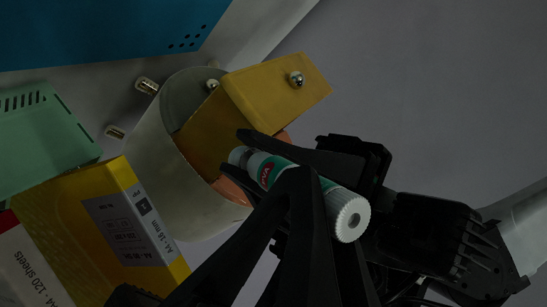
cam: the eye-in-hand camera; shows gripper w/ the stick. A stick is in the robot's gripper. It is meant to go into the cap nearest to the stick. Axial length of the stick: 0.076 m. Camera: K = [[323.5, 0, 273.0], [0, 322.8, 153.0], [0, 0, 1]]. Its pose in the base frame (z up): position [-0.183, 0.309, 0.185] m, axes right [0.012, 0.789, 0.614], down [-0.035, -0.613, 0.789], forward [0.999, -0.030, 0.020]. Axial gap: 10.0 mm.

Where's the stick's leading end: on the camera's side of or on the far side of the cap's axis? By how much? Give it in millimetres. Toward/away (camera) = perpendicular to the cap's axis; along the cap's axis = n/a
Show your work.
Leading end at [258, 164], cap at [254, 163]
Gap along the axis ≈ 10.0 mm
Pushed straight in, it lands at [251, 163]
Its miss has a component of 2.5 px towards the camera
Scale that way ≈ 1.54 px/mm
Offset = 2.5 / 1.54 = 1.6 mm
Final answer: camera's side, 1.6 mm
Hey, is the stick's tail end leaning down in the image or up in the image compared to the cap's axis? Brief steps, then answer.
Leading end at [258, 164]
50 mm back along its center line: [312, 196]
If it were straight, that would be at [305, 174]
The difference has a component of 21.0 px down in the image
At about 2.3 px/mm, that's 21.0 / 2.3 = 9.1 mm
Its tail end leans asin(9.1 / 50) = 10° that way, so its leading end points up in the image
Final answer: down
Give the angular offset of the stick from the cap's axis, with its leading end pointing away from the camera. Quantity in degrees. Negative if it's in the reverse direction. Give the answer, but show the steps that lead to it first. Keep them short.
If it were straight, the stick would be seen about 25° from end-on
It's seen about 33° from end-on
Its tail end leans 33 - 25 = 8° away from the camera, so its leading end points towards the camera
Final answer: -8
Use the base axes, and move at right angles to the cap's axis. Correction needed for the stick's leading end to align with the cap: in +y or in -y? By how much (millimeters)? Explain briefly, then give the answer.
Move down in the image ≈ -0.4 mm, along [-0.08, -0.75, 0.66]
Move away from the camera ≈ 1.7 mm, along [0.45, 0.56, 0.69]
y: -0.4 × -0.75 + 1.7 × 0.56 = 1.3 mm
Final answer: +y, 1.3 mm
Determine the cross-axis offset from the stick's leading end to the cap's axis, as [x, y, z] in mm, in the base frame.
[0.8, 1.2, 0.9]
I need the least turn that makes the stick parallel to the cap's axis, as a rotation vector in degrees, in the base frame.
[-5, -11, -3]
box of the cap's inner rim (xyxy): [240, 148, 267, 177]
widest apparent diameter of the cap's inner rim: 30 px
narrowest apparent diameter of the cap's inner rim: 27 px
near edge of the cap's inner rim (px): [240, 160]
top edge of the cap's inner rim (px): [257, 148]
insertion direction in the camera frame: [-0.45, -0.05, 0.89]
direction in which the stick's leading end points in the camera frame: [-0.51, -0.25, 0.82]
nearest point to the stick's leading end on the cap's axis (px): [261, 164]
